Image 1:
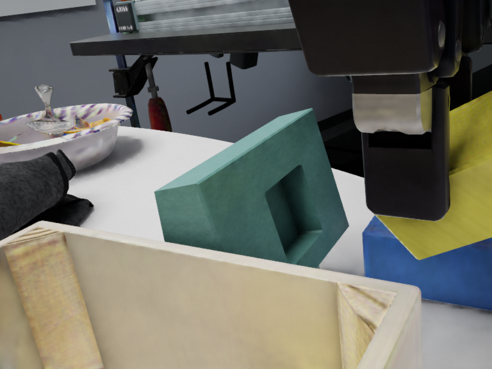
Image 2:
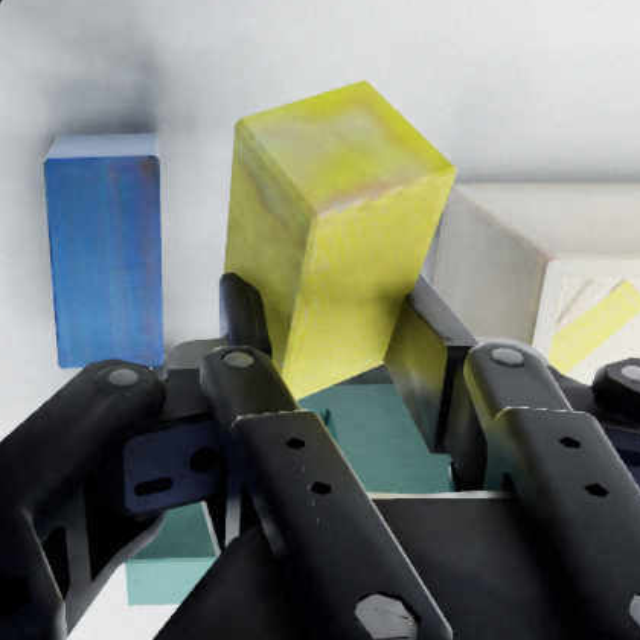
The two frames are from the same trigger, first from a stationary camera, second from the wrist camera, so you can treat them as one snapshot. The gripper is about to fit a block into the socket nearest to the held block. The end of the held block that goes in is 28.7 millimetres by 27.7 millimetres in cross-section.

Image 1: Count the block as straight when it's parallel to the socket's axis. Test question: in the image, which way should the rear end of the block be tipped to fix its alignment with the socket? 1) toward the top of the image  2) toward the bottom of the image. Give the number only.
2
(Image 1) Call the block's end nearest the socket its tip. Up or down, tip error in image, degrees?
Down 14.2°
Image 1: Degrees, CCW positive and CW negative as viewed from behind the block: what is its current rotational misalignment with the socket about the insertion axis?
22.9°
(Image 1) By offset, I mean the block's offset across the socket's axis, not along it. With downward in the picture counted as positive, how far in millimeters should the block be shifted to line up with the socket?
-0.7 mm
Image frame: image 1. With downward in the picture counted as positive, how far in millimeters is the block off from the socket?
+0.7 mm
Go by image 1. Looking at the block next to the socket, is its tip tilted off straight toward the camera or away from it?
Its tip is tilted off away from the camera.
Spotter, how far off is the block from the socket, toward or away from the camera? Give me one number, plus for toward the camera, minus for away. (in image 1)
+1.8 mm
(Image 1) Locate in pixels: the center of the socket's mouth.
(295, 213)
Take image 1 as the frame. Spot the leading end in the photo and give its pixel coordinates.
(394, 203)
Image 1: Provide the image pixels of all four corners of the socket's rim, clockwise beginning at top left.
(263, 193), (300, 162), (323, 231), (290, 269)
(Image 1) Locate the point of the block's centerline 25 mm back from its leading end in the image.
(468, 173)
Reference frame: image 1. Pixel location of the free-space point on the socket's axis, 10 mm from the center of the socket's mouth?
(320, 210)
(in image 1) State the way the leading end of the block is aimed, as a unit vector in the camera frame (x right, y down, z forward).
[-0.70, 0.38, 0.61]
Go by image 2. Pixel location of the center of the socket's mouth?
(281, 451)
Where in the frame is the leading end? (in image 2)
(301, 338)
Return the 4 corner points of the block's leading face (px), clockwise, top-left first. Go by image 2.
(218, 315), (322, 275), (388, 362), (277, 410)
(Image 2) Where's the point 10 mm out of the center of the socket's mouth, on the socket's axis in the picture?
(284, 424)
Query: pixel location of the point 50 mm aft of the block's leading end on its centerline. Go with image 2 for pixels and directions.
(333, 181)
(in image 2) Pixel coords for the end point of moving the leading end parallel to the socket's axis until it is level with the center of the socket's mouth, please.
(289, 451)
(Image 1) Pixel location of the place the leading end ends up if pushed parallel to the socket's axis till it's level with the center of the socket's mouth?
(293, 216)
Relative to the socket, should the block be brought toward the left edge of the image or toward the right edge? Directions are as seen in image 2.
It should be brought toward the left edge.
